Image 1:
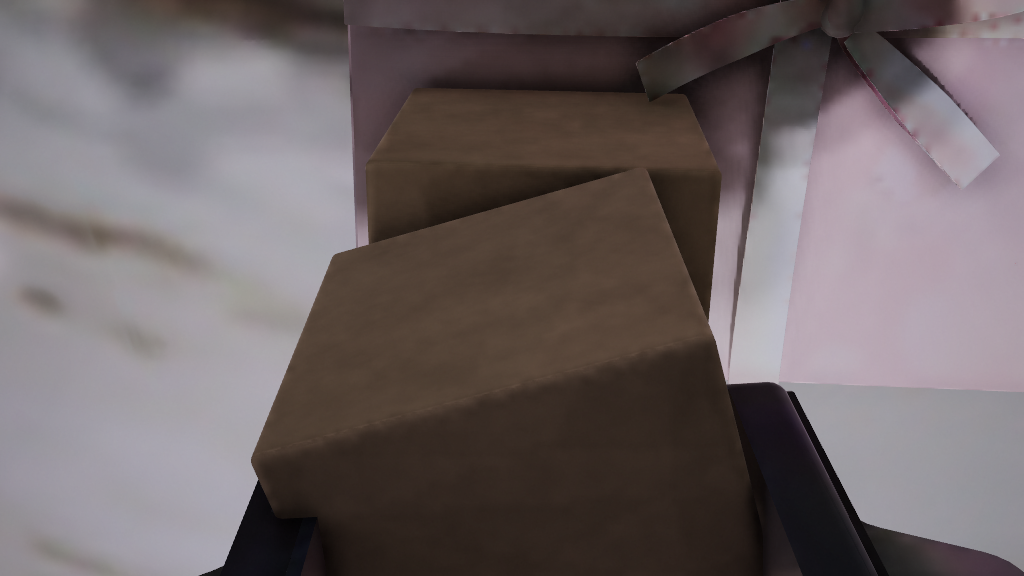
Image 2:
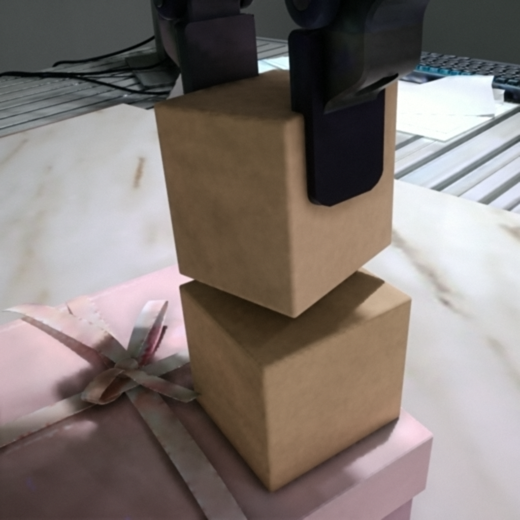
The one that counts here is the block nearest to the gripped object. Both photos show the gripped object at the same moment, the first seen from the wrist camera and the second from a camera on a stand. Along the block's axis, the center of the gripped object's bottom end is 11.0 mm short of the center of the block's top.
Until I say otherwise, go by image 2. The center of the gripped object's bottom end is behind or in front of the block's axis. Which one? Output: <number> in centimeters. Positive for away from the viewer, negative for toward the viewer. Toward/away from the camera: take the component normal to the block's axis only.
-0.02

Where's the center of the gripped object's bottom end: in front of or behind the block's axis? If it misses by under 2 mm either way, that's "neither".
neither

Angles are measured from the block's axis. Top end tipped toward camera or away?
away

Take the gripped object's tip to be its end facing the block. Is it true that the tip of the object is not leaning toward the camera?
No

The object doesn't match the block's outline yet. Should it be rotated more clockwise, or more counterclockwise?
It should be rotated more clockwise.

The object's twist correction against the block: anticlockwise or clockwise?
The twist correction is clockwise.

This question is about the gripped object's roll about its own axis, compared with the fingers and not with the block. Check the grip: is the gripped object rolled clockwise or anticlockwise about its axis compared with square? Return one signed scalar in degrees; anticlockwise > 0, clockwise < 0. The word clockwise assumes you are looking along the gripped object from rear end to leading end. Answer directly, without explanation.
12.9
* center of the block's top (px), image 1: (538, 342)
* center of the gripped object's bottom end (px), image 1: (538, 372)
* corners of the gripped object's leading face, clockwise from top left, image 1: (330, 253), (645, 163), (727, 481), (447, 550)
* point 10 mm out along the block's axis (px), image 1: (536, 374)
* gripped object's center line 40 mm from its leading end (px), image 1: (548, 560)
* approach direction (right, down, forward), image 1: [0.05, -0.38, 0.92]
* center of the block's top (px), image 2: (291, 290)
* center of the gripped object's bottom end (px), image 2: (287, 259)
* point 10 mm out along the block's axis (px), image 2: (290, 261)
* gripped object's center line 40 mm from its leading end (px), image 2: (280, 122)
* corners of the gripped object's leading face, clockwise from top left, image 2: (178, 274), (282, 215), (392, 244), (294, 320)
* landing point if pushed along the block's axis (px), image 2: (288, 290)
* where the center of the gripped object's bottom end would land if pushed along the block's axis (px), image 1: (540, 337)
